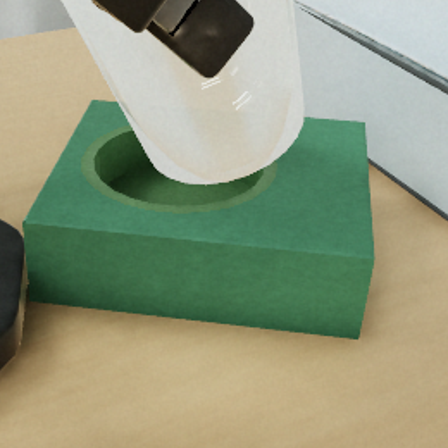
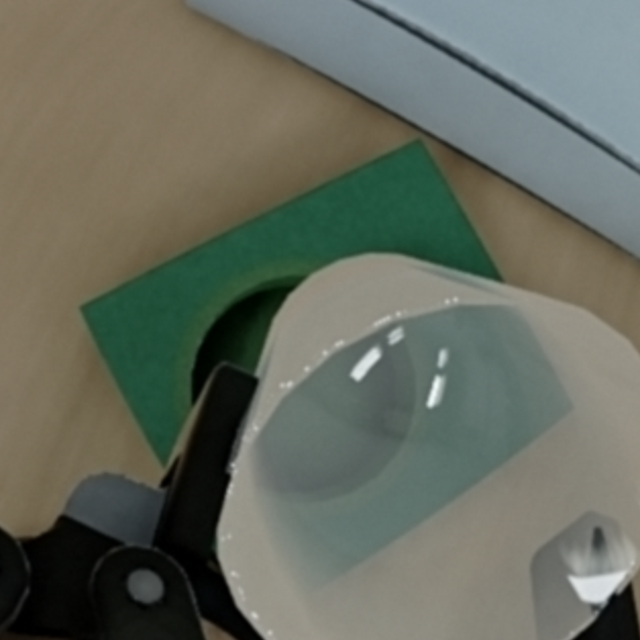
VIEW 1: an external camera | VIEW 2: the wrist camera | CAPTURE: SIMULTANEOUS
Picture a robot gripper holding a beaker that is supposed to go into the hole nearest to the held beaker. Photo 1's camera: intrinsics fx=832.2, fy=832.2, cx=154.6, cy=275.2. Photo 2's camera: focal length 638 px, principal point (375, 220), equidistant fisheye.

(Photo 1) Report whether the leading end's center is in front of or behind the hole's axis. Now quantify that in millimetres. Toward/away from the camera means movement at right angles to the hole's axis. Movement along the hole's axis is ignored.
4.5 mm in front
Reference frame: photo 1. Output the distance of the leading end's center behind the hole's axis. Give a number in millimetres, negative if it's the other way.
-4.5
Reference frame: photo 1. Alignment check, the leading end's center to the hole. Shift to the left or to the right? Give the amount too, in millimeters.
16.3 mm left
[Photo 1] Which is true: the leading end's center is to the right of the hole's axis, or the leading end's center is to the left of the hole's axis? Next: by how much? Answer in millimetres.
16.3 mm right
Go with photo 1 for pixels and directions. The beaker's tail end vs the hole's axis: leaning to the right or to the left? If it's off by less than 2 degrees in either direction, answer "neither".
Left
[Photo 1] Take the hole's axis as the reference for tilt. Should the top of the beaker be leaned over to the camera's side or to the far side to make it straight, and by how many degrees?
To the far side, 14 degrees.
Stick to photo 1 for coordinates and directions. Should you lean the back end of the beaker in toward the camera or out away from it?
away
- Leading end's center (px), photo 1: (223, 126)
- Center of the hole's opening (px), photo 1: (178, 161)
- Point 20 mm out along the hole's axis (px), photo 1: (180, 114)
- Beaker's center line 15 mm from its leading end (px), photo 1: (213, 94)
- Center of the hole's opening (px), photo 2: (306, 388)
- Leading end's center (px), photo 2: (377, 365)
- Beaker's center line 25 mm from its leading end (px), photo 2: (395, 399)
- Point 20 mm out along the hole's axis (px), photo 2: (320, 387)
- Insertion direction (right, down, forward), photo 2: [-0.28, 0.27, 0.92]
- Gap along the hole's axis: 17.7 mm
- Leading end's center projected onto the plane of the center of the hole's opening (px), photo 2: (360, 368)
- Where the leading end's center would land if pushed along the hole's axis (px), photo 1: (221, 168)
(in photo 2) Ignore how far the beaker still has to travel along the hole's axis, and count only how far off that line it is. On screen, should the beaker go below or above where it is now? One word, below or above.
below
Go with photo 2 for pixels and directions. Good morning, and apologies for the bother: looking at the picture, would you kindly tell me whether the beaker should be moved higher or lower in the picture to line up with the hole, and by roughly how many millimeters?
Lower, by 6.3 mm
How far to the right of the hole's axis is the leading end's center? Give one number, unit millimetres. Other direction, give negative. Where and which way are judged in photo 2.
15.7
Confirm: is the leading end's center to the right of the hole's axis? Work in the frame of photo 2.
Yes
